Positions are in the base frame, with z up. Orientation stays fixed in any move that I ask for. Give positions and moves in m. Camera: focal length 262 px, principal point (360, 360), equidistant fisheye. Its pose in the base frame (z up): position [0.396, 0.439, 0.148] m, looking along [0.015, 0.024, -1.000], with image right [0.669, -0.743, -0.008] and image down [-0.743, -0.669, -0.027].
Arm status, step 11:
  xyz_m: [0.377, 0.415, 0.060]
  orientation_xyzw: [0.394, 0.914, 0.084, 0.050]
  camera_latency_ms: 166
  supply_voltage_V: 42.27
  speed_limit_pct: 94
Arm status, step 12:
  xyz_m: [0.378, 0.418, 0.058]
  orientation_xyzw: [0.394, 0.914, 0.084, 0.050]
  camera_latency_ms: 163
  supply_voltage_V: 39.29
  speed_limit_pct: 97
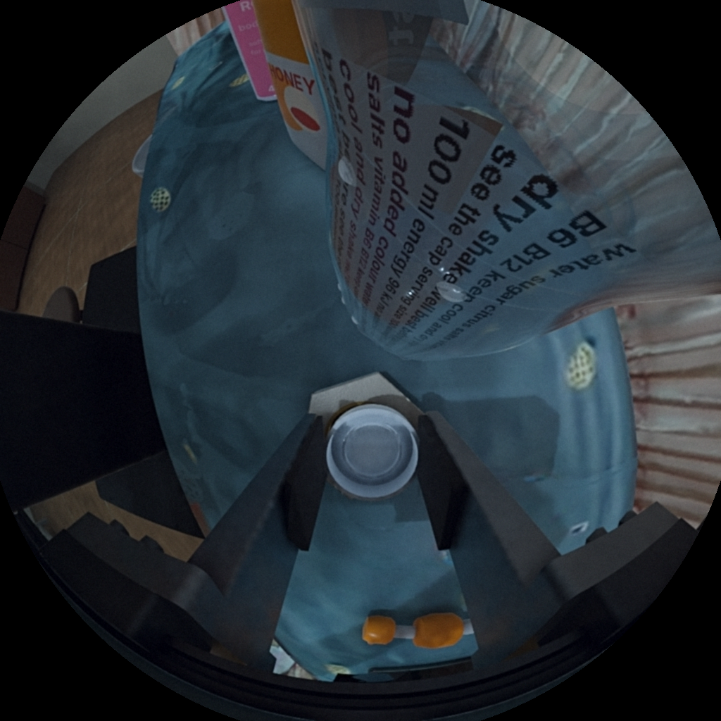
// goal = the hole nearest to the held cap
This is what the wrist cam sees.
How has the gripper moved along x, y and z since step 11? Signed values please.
[0.001, 0.003, -0.002]
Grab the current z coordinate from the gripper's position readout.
0.058
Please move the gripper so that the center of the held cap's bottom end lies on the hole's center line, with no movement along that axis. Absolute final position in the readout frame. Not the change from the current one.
[0.372, 0.416, 0.058]
